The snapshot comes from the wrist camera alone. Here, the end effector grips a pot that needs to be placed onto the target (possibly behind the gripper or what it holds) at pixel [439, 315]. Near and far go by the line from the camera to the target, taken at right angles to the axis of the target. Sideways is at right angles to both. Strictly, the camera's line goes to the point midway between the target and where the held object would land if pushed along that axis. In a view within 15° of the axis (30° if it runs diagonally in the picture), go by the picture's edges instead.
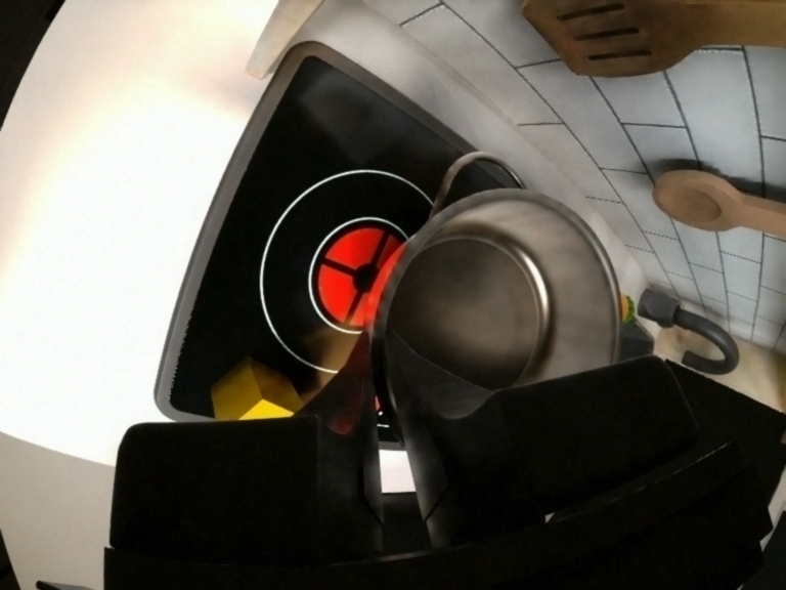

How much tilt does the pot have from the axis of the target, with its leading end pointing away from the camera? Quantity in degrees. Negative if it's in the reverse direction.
20
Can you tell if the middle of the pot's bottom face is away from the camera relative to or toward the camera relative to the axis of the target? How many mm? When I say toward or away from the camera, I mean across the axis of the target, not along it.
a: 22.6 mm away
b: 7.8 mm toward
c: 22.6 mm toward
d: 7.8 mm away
b
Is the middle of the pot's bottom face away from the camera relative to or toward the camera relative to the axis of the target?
toward
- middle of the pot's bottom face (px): (466, 327)
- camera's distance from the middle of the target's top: 22.3 cm
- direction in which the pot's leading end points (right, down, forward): [-0.26, -0.05, 0.96]
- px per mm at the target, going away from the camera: 1.2
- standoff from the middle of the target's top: 31.8 mm
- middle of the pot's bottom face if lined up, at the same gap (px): (473, 334)
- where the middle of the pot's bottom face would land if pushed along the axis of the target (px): (431, 308)
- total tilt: 21 deg
